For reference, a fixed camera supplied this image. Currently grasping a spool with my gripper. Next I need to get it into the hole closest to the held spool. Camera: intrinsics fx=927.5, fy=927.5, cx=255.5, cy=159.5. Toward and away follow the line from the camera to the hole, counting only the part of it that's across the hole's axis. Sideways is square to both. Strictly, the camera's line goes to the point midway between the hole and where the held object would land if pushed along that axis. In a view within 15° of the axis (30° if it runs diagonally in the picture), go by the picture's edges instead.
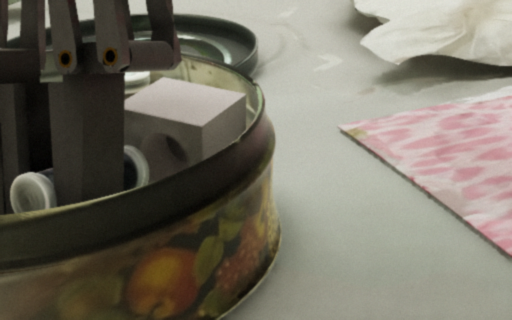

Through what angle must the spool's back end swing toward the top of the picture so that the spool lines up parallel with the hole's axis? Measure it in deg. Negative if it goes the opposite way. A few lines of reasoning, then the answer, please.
Leading end at (130, 169)
50 mm back along its center line: (45, 195)
If it were straight, that would be at (54, 223)
The difference has a component of 27.8 px toward the top of the picture
At about 2.77 px/mm, that's 27.8 / 2.77 = 10.0 mm
Its back end leans asin(10.0 / 50) = 12° that way, so its leading end points toward the bottom of the picture
Final answer: -12
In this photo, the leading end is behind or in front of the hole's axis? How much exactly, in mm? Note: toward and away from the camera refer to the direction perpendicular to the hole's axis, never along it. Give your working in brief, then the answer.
Leading end at (130, 169), hole at (163, 159)
Gap along the axis ≈ 4.6 mm
Pushed straight in, it lands at (136, 164)
Its miss has a component of 25.0 px away from the viewer
Scale that way ≈ 1.86 px/mm
Offset = 25.0 / 1.86 = 13.4 mm
Final answer: 13.4 mm behind
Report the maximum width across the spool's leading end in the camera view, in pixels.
49
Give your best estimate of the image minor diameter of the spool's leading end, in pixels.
38
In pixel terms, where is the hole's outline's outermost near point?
(182, 146)
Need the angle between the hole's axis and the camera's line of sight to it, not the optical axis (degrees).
40
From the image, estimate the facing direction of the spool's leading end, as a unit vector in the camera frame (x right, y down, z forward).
[0.50, -0.18, 0.85]
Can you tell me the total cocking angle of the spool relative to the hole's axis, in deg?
12
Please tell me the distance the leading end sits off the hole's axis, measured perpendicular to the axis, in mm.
14.3
